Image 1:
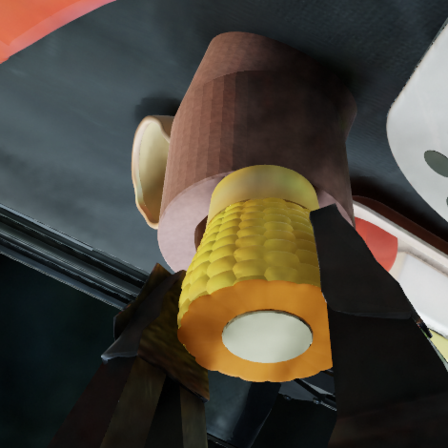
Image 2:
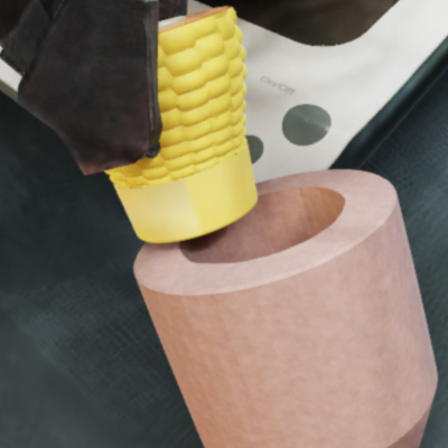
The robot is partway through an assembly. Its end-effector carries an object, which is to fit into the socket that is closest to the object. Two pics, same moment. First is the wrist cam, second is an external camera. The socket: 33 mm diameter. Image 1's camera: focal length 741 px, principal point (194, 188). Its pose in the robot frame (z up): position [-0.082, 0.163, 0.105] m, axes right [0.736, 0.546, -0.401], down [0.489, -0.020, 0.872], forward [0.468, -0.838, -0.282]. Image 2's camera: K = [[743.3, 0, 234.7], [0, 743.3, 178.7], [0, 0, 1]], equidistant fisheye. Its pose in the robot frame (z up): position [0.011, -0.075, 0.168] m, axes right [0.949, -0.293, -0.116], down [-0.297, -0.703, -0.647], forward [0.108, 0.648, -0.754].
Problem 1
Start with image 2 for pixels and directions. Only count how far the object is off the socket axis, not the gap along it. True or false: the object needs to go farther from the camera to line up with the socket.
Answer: False

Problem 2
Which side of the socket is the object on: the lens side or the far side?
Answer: the far side

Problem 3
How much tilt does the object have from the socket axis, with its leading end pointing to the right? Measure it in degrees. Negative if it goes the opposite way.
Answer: -0.9

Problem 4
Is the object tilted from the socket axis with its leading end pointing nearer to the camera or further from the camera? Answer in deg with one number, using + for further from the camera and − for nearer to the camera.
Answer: -0.5

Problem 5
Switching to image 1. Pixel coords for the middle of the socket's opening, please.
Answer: (255, 243)

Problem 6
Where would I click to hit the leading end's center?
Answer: (263, 201)

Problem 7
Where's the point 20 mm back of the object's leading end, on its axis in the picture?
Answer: (265, 265)

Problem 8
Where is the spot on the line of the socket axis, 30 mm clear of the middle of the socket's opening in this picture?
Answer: (255, 339)

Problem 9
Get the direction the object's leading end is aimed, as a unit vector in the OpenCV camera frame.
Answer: [0.05, -0.70, 0.71]

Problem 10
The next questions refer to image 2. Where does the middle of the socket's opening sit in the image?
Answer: (261, 222)

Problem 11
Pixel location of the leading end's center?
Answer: (197, 216)

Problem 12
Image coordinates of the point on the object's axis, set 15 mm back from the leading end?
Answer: (175, 148)

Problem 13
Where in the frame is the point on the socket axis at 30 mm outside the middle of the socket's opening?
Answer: (214, 72)

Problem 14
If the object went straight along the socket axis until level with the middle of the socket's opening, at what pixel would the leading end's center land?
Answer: (199, 221)

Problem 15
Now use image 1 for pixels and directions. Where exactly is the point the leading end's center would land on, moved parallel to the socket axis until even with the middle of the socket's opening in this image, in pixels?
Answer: (263, 198)
